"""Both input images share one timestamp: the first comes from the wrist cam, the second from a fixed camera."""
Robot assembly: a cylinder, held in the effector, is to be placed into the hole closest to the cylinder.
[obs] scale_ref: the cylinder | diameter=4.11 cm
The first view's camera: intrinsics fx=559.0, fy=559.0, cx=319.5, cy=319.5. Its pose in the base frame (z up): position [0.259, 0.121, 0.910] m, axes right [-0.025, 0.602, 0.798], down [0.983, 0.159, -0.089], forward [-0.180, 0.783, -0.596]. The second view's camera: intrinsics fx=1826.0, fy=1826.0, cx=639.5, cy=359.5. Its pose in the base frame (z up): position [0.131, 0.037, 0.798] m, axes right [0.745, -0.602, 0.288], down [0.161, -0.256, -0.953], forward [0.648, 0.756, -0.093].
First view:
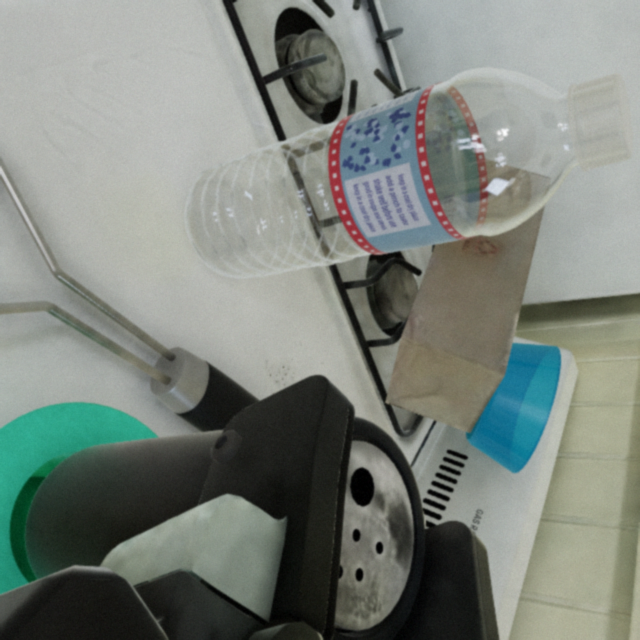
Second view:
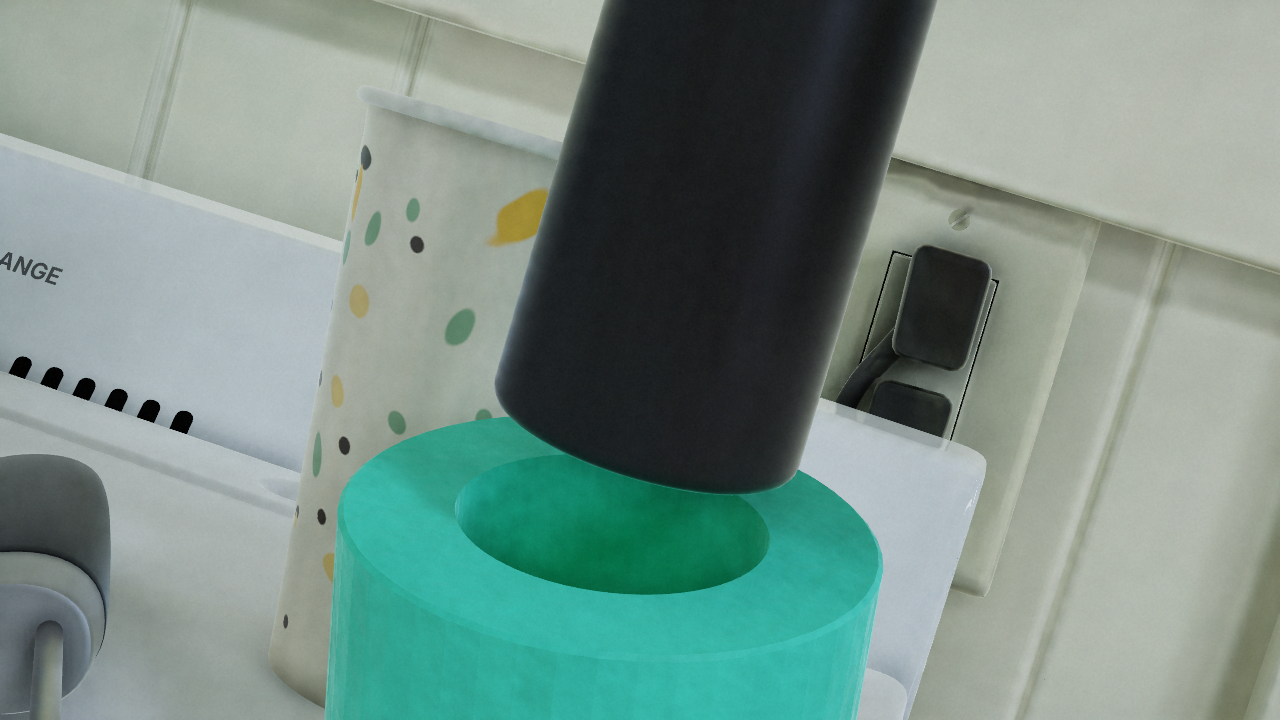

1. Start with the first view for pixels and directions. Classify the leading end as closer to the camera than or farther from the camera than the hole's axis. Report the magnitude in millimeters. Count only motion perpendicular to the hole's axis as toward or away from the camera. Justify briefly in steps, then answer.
The first view: leading end at (102, 521), hole at (87, 521)
The second view: leading end at (643, 435), hole at (613, 518)
Let g be the gap along the axis, d the offset away from the first view's camera, and s the offset downward in the first view
s ≈ 1.2 mm
In the first view it looks 3.5 mm out along the axis: 0.45 g + 0.9 d - 0.01 s = 3.5
In the second view it looks 11.3 mm out along the axis: 0.9 g + 0.27 d + 0.33 s = 11.3
Solving: g = 12.9 mm, d = -2.5 mm
Answer: 2.5 mm closer
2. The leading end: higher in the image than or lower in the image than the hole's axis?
lower
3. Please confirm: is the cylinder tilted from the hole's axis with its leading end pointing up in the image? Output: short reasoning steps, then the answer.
Leading end at (102, 521)
50 mm back along its center line: (210, 525)
If it were straight, that would be at (211, 481)
The difference has a component of 39.7 px down in the image
At about 4.74 px/mm, that's 39.7 / 4.74 = 8.4 mm
Its rear end leans asin(8.4 / 50) = 10° that way, so its leading end points up in the image
Answer: yes
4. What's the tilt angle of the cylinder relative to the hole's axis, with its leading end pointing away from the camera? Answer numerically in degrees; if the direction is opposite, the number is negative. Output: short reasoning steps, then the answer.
Leading end at (102, 521)
50 mm back along its center line: (210, 525)
If it were straight, that would be at (211, 481)
The difference has a component of 11.7 px closer to the camera
At about 3.82 px/mm, that's 11.7 / 3.82 = 3.1 mm
Its rear end leans asin(3.1 / 50) = 4° that way, so its leading end points farther from the camera
Answer: 4
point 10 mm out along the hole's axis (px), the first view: (104, 515)
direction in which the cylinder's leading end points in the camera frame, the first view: [-0.72, 0.22, 0.66]
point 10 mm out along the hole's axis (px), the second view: (621, 450)
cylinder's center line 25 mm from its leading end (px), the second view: (696, 254)
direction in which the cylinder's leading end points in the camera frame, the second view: [-0.27, 0.93, 0.26]
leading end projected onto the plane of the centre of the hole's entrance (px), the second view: (632, 523)
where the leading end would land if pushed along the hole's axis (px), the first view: (80, 528)
